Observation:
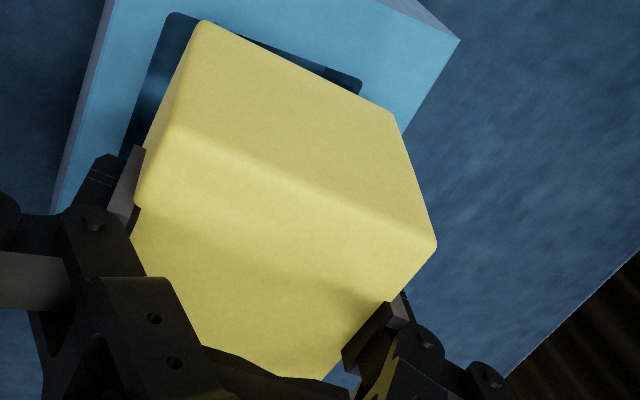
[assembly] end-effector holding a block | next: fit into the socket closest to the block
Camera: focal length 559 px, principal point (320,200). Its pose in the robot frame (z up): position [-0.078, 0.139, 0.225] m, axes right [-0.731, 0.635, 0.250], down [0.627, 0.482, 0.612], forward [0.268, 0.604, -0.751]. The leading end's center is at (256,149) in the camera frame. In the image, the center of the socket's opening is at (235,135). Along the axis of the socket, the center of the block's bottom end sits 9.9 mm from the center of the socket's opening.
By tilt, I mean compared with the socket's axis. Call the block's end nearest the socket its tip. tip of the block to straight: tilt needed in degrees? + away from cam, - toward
-5°
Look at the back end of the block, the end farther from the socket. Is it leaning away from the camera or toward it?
Toward it
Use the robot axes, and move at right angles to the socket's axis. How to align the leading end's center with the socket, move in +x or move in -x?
+x
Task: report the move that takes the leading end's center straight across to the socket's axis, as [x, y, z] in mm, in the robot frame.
[3.9, -4.4, 0.0]
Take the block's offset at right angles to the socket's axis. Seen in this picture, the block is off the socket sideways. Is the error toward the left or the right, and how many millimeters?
Toward the right, 5.7 mm
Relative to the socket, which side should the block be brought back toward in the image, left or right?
Left
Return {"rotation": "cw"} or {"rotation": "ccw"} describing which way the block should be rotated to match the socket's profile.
{"rotation": "ccw"}
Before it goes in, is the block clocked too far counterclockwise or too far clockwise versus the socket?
clockwise
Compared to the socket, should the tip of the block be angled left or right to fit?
Left.
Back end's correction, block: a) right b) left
a
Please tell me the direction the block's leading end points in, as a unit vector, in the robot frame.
[-0.12, 0.17, -0.98]
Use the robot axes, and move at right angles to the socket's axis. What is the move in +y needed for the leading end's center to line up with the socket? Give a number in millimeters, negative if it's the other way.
-4.4
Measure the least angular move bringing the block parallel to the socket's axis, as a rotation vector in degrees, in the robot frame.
[-10, -7, 0]
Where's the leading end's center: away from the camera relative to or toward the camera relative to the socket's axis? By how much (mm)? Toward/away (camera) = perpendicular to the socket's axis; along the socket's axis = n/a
Away, 1.6 mm
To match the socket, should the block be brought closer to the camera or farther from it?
Closer
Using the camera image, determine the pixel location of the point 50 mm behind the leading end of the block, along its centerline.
(248,242)
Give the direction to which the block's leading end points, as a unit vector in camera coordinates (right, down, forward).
[-0.05, -0.59, 0.81]
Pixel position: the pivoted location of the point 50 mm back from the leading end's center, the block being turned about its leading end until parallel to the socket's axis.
(285,245)
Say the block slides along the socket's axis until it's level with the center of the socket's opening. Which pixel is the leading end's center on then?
(251,135)
